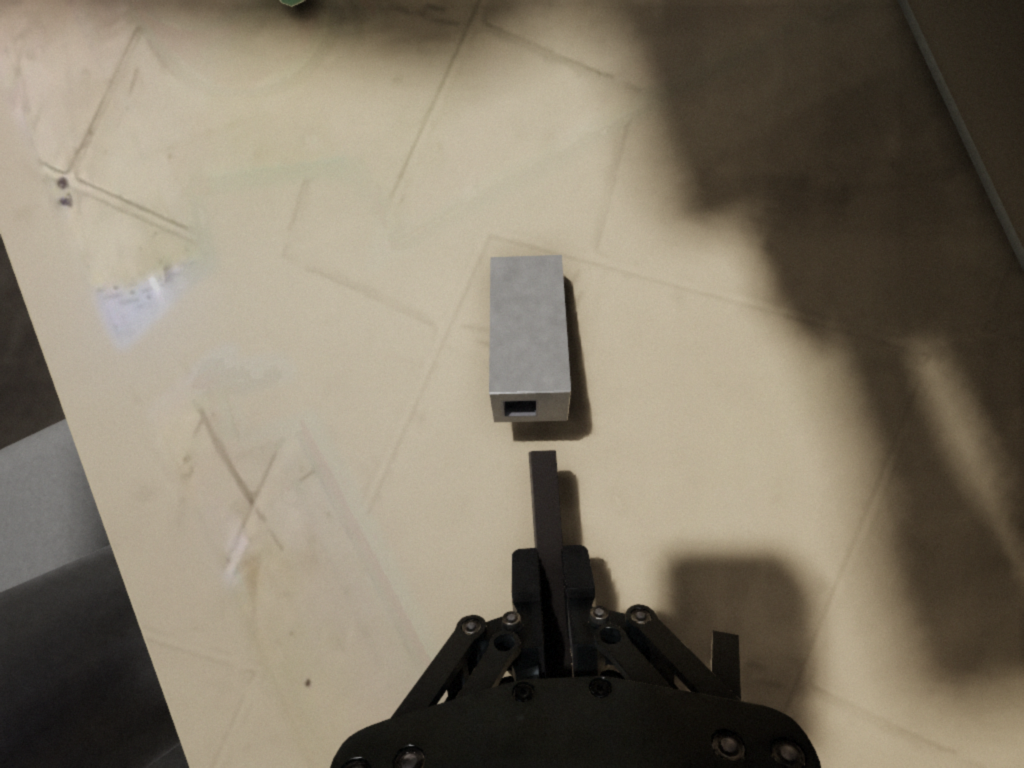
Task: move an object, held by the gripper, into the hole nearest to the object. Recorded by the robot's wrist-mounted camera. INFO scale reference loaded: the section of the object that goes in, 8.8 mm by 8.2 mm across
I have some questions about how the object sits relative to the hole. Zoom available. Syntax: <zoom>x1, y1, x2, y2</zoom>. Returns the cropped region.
<zoom>390, 330, 630, 570</zoom>
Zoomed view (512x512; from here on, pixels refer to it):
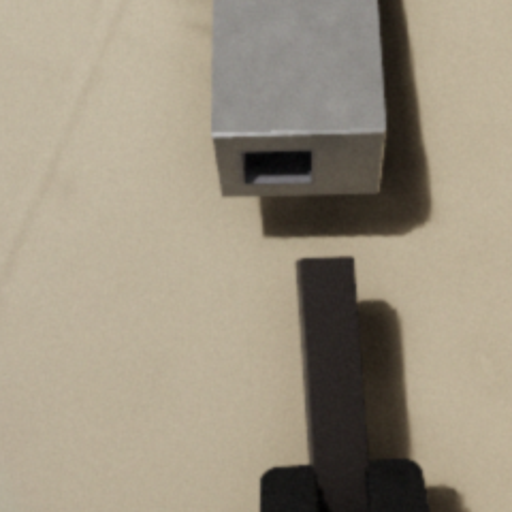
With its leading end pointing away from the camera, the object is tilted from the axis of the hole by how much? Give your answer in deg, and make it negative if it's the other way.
-21
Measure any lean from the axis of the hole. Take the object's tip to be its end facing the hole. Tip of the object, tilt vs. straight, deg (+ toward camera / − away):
21°
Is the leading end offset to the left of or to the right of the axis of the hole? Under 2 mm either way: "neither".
right
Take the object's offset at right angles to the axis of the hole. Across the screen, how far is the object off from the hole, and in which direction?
6.4 mm to the right
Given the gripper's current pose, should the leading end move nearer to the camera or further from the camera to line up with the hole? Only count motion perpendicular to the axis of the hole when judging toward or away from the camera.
nearer
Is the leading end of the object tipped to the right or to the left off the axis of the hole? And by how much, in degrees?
1 degree left
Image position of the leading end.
(323, 257)
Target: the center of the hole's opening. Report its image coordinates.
(277, 167)
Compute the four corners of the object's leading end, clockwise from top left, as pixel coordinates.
(295, 259), (299, 258), (354, 255), (346, 256)
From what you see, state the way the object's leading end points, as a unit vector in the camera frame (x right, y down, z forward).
[-0.05, -0.99, 0.13]
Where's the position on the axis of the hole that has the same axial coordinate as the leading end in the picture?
(278, 241)
